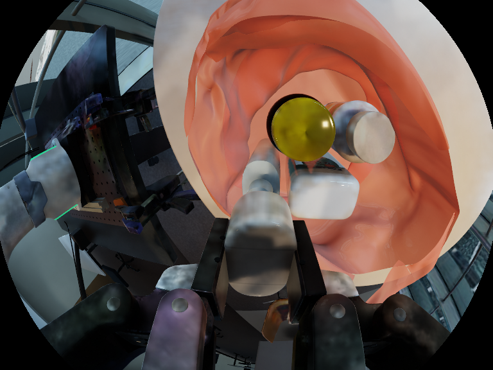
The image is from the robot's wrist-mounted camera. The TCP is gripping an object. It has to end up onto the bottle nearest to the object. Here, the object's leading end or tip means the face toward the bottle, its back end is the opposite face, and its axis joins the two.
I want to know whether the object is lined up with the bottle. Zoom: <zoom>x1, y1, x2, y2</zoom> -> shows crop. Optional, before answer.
<zoom>180, 130, 340, 290</zoom>
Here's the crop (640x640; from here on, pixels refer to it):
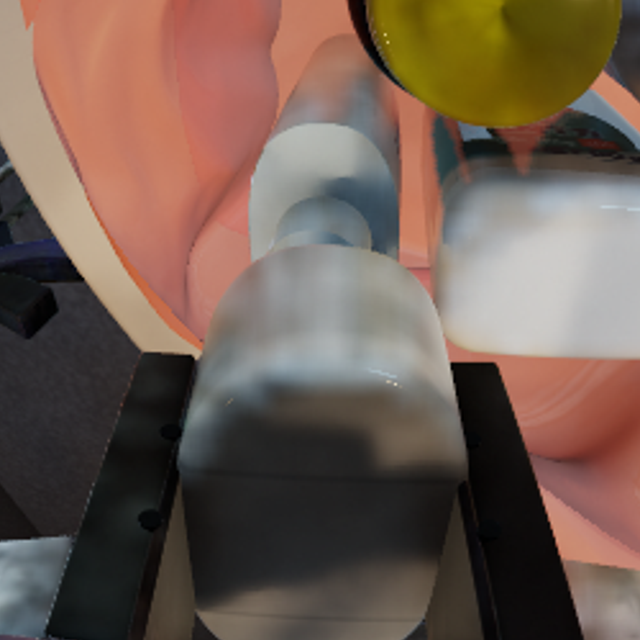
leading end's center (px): (319, 419)
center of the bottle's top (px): (314, 278)
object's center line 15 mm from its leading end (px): (317, 513)
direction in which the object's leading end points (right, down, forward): [0.07, -0.40, 0.91]
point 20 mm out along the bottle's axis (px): (300, 347)
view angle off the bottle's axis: 30°
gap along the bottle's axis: 39 mm
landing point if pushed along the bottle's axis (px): (343, 262)
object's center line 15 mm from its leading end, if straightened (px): (304, 514)

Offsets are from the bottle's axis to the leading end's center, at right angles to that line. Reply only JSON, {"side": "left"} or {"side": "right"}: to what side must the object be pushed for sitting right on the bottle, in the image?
{"side": "left"}

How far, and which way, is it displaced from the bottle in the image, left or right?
4 mm right

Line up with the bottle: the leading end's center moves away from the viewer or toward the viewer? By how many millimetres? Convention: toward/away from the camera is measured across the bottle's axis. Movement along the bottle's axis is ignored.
4 mm away

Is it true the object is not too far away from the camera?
Yes

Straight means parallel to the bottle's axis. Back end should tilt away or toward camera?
away

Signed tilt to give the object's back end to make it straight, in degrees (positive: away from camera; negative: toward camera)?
+2°

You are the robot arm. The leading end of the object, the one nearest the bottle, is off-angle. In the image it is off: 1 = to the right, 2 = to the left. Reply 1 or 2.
2

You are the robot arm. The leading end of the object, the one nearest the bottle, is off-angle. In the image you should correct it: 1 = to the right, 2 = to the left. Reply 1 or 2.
1
